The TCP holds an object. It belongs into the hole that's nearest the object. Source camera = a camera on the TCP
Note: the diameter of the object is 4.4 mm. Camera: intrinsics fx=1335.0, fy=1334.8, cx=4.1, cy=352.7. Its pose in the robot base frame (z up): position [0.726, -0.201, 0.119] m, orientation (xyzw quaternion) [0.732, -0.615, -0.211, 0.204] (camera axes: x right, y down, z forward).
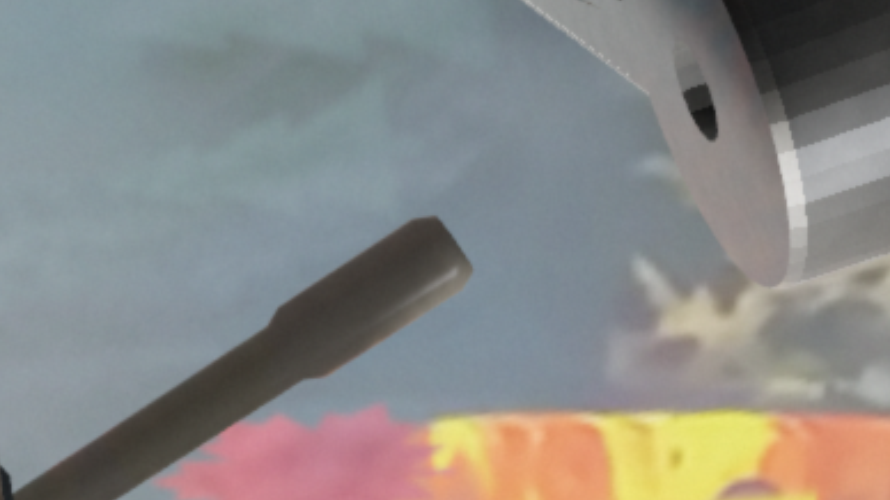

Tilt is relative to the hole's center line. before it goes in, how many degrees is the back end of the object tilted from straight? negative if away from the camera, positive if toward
+1.8°

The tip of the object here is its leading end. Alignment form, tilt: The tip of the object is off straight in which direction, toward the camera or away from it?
The tip is off straight by 1.8° away from the camera.

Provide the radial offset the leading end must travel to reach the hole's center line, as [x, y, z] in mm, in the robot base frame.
[2.7, 1.9, -0.2]

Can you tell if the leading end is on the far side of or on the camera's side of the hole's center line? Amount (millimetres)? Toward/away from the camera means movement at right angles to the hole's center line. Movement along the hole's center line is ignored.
1 mm to the far side

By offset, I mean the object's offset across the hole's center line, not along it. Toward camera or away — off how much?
1 mm away from the camera.

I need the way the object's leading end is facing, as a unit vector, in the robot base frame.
[0.71, -0.69, -0.15]

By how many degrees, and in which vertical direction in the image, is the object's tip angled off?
14.1° up

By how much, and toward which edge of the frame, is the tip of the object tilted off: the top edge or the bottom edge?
14.1° toward the top edge

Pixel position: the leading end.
[454, 242]

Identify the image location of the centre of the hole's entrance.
[694, 91]

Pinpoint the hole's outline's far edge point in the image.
[683, 96]

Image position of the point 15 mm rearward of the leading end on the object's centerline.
[205, 404]

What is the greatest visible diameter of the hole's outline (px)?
107

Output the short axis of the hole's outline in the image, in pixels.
27

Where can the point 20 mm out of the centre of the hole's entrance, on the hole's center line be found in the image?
[283, 243]

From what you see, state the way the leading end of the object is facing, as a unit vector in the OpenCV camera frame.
[0.80, -0.55, -0.24]

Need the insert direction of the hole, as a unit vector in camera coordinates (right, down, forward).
[0.90, -0.33, -0.28]

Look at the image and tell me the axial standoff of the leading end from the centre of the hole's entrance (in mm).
12

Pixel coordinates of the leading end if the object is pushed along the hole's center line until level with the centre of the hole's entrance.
[709, 152]
